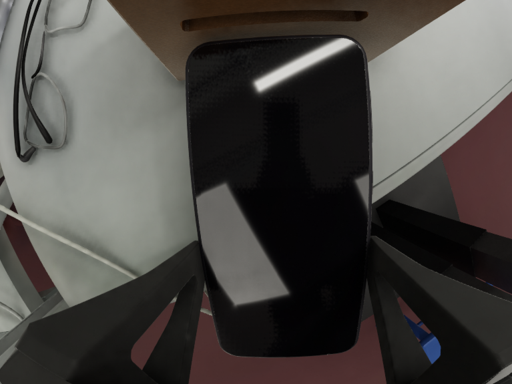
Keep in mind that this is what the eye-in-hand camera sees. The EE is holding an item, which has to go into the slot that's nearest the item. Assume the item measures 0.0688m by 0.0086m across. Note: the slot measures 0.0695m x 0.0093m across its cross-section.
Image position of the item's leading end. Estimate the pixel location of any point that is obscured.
[275, 37]

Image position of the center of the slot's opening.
[280, 17]

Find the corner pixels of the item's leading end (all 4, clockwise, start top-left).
[197, 40], [353, 33], [348, 39], [203, 46]

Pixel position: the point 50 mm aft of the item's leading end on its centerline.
[281, 172]

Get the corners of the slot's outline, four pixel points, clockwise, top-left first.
[178, 21], [372, 11], [362, 21], [183, 32]

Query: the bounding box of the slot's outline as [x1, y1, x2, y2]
[178, 11, 372, 32]

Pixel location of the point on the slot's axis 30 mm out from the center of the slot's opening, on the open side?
[292, 99]

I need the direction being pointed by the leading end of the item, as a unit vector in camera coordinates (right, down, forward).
[-0.04, -1.00, -0.03]

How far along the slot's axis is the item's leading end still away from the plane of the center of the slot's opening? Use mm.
4.8 mm

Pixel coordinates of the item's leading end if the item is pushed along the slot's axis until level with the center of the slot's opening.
[273, 26]

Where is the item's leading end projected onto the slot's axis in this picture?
[281, 28]

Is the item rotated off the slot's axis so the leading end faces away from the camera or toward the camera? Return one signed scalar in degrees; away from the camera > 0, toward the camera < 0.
-4.0

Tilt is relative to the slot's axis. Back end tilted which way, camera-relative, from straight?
Away from the camera.

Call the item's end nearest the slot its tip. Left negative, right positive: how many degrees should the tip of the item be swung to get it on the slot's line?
-5.3°

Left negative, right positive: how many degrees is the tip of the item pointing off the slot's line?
5.3°

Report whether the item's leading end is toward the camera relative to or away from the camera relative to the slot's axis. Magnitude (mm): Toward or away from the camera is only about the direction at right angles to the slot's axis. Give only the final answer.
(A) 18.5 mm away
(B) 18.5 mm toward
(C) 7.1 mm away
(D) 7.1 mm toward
C

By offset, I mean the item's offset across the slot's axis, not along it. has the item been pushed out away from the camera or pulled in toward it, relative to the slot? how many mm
pushed out away from the camera, 7.1 mm

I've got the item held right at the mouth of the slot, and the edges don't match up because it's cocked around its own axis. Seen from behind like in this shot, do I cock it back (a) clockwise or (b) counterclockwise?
a

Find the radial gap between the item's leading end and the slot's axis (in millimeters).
7.6 mm
